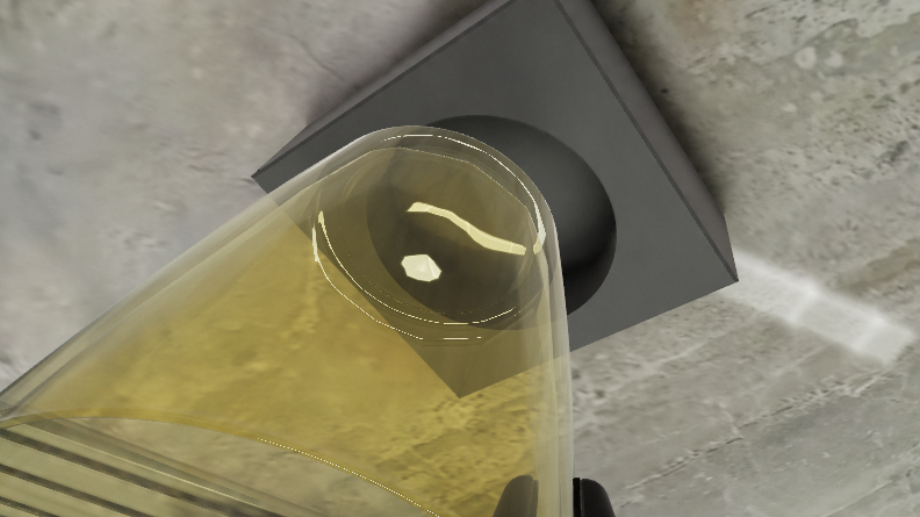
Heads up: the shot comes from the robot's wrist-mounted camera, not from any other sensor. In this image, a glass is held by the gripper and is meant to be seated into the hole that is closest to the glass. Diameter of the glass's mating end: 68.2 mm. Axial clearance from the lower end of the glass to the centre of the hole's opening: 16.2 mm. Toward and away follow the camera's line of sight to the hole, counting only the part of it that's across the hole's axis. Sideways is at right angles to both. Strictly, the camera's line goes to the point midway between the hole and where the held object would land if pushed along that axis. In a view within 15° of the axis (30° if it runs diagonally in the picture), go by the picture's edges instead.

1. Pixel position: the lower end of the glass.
(435, 236)
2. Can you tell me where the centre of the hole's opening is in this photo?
(489, 232)
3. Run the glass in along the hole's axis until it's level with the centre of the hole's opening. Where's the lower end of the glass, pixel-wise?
(451, 203)
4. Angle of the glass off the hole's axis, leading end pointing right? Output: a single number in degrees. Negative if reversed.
-1
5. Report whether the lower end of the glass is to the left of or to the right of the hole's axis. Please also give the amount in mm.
13 mm left
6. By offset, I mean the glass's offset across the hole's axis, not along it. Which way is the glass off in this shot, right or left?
It's off to the left.
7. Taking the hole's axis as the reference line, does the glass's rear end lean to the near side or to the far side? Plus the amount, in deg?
1 degree to the far side
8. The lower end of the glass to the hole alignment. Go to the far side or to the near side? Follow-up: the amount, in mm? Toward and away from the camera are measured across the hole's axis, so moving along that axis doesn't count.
4 mm to the far side
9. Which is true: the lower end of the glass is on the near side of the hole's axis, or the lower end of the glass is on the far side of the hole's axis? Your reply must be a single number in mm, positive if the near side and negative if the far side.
4
